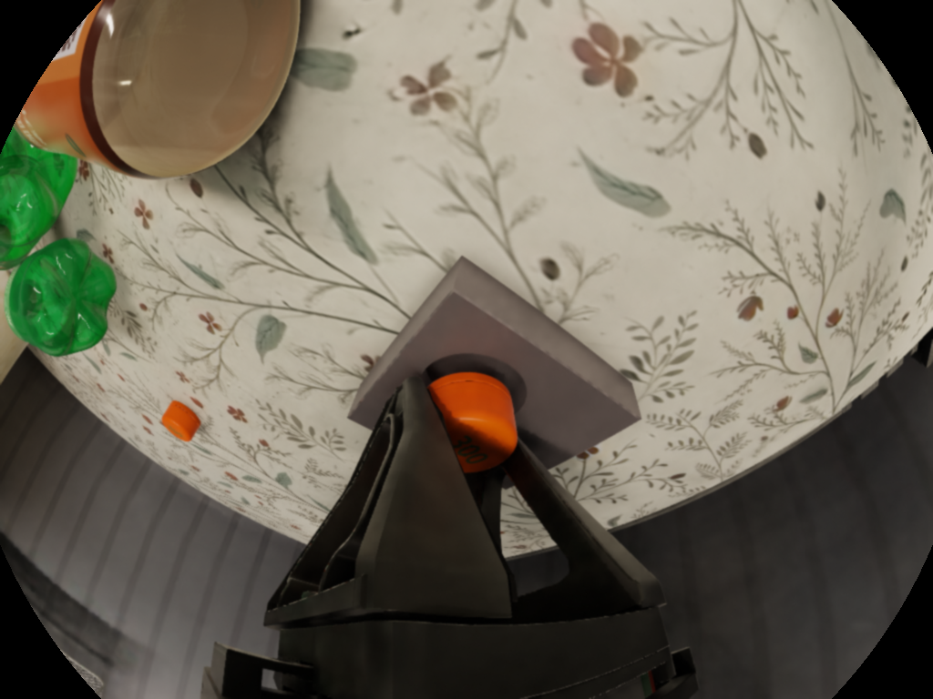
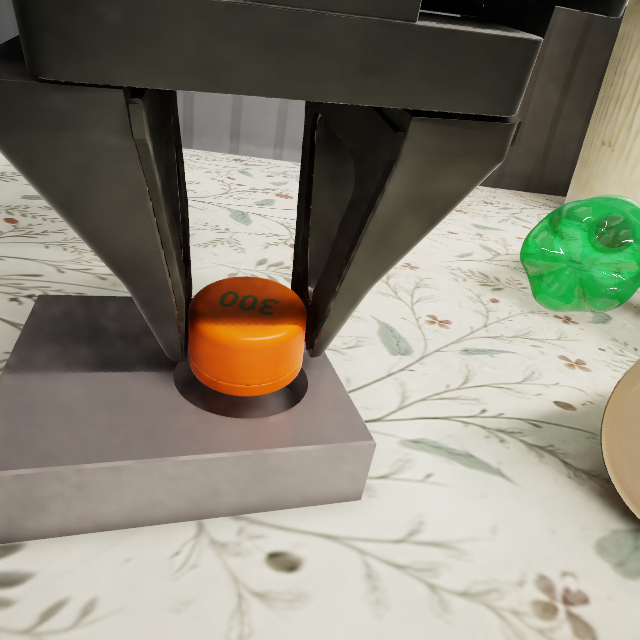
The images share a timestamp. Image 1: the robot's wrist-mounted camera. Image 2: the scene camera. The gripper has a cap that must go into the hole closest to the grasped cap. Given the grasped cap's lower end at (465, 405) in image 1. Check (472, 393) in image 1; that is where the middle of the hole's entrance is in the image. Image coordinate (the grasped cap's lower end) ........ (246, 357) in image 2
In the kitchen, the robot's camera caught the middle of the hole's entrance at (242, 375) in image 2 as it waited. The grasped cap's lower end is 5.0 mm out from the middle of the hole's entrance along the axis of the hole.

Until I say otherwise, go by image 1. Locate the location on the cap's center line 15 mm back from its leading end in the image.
(468, 442)
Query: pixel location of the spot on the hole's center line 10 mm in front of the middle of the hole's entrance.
(469, 416)
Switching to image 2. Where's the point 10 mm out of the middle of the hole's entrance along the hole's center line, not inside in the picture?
(246, 344)
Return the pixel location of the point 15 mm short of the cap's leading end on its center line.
(248, 312)
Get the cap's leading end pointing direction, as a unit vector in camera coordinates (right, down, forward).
[-0.12, 0.80, 0.59]
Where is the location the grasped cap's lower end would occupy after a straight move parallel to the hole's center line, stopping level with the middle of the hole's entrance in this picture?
(245, 372)
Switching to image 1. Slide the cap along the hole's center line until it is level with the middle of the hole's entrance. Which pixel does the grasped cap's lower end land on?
(467, 394)
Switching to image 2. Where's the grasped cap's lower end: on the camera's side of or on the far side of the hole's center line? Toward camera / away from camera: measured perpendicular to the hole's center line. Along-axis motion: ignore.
far side
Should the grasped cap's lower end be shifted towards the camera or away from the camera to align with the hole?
towards
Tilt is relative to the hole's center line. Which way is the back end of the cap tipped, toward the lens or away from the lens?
Toward the lens
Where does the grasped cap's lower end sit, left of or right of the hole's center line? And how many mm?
right, 0.6 mm
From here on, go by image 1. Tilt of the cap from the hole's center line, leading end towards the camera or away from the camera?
away
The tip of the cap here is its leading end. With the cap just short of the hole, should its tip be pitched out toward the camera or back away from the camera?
Out toward the camera
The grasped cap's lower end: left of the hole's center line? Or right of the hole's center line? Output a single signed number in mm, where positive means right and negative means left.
-1.7
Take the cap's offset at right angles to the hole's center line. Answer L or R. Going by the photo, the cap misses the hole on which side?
L
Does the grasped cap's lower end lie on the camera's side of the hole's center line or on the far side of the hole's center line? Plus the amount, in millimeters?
far side, 1.0 mm
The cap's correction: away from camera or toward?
Toward the camera.
